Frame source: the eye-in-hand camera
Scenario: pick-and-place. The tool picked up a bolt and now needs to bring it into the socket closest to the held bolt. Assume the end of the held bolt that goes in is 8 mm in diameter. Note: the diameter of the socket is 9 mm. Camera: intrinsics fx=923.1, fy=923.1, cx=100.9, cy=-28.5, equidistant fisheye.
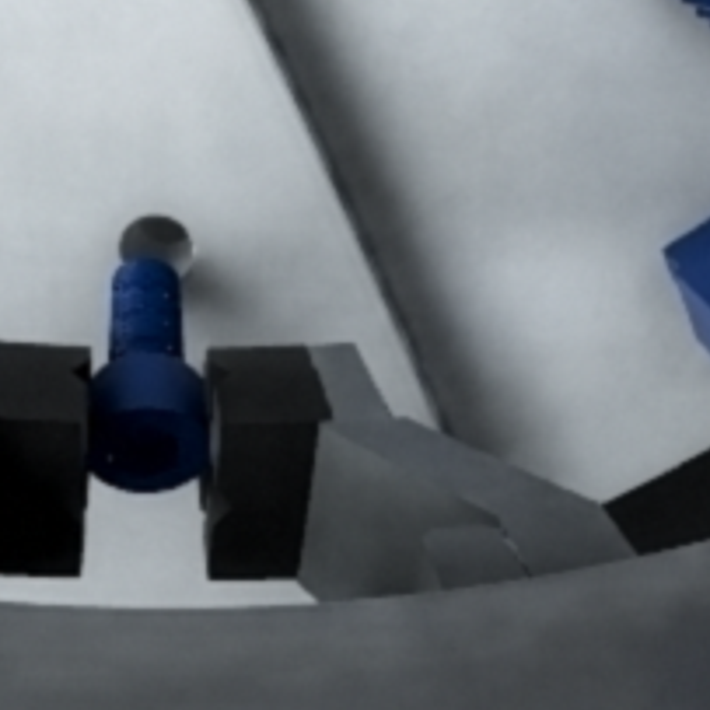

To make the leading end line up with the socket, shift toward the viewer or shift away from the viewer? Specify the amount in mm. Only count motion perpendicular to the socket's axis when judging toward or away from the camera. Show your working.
Leading end at x=146, y=282, socket at x=156, y=250
Gap along the axis ≈ 4.6 mm
Pushed straight in, it lands at x=150, y=267
Its miss has a component of 18.5 px away from the viewer
Scale that way ≈ 7.39 px/mm
Offset = 18.5 / 7.39 = 2.5 mm
=> Toward, 2.5 mm
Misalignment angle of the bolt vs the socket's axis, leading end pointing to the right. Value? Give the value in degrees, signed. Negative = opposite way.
-10
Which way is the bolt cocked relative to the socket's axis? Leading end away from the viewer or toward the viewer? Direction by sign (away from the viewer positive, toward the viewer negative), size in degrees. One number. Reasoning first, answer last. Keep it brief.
Leading end at x=146, y=282
20 mm back along its center line: x=146, y=395
If it were straight, that would be at x=122, y=360
The difference has a component of 30.2 px away from the viewer
At about 8.42 px/mm, that's 30.2 / 8.42 = 3.6 mm
Its tail end leans asin(3.6 / 20) = 10° that way, so its leading end points toward the viewer
=> -10
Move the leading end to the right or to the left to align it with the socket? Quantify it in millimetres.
Right, 0.1 mm
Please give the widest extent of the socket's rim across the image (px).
73 px
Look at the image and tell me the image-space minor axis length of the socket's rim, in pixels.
67 px
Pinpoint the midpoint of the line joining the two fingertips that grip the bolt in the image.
x=146, y=399
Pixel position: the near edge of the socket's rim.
x=166, y=217
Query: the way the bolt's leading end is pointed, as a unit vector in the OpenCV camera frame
[0.04, -0.29, 0.96]
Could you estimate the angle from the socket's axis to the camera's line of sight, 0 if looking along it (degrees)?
22°
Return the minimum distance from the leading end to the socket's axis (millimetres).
2.5 mm
